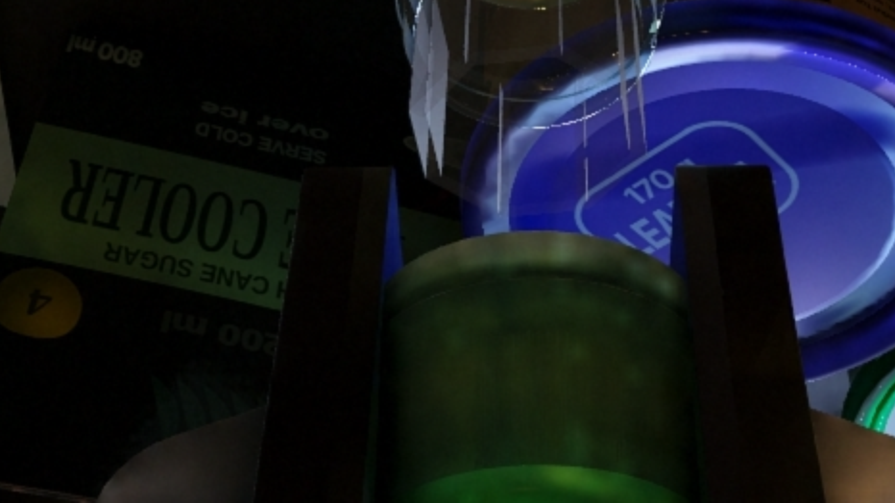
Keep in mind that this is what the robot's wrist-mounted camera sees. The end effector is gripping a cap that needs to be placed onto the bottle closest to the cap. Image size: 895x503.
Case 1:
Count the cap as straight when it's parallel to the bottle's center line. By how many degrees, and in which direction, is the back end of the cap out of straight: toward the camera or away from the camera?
10°, away from the camera
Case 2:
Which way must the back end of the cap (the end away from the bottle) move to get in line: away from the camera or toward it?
Toward it
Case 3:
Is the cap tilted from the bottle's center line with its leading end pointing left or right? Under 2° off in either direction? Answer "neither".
neither
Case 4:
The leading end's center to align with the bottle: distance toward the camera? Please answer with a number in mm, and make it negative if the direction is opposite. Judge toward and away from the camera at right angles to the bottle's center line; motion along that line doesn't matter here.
+1.8
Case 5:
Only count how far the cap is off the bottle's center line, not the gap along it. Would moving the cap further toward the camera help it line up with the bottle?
Yes
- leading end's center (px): (533, 321)
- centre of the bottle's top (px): (528, 134)
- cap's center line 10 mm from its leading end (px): (536, 437)
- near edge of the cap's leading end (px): (535, 227)
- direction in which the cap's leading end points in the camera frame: [0.04, -0.77, 0.63]
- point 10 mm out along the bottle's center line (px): (528, 217)
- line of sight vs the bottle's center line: 43°
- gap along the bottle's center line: 19.5 mm
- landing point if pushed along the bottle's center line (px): (534, 150)
